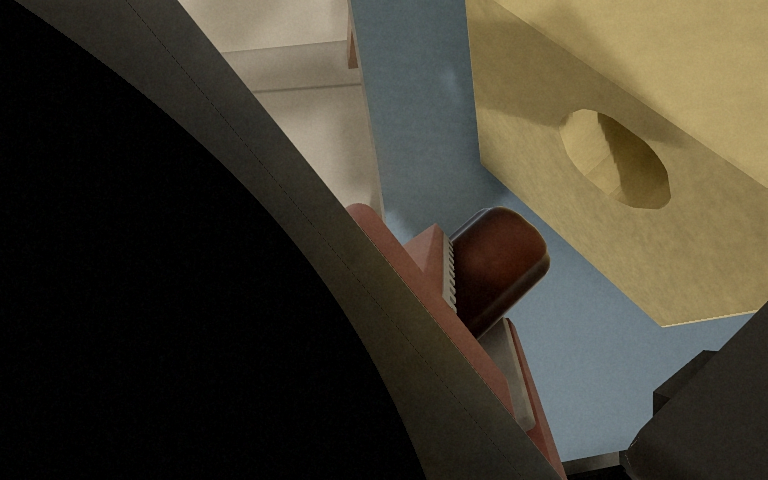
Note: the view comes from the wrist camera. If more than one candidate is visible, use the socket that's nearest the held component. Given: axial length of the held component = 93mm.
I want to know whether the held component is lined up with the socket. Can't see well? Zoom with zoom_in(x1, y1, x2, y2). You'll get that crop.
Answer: zoom_in(388, 0, 768, 380)
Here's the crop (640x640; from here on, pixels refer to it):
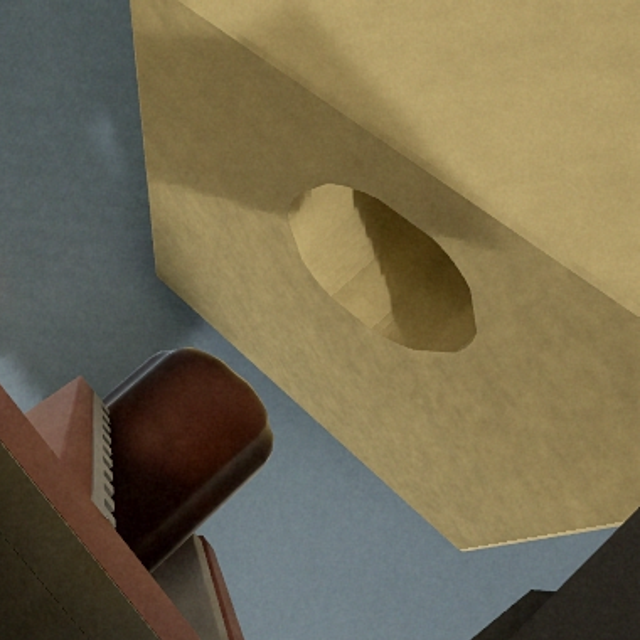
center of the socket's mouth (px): (374, 272)
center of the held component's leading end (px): (226, 392)
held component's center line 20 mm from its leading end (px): (143, 467)
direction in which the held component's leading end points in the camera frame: [0.76, -0.63, 0.17]
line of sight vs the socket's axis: 64°
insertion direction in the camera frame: [0.75, -0.67, -0.02]
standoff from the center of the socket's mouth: 22.6 mm
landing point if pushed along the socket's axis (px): (325, 305)
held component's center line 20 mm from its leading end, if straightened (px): (139, 469)
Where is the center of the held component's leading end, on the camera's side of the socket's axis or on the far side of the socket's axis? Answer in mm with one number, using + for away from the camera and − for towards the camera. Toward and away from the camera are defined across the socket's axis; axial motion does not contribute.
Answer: 19.9
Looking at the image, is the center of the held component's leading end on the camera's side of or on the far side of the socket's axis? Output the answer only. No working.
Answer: far side
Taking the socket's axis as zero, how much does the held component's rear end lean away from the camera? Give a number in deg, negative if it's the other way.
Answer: -11
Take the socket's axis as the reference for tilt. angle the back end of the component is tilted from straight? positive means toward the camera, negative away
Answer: +11°
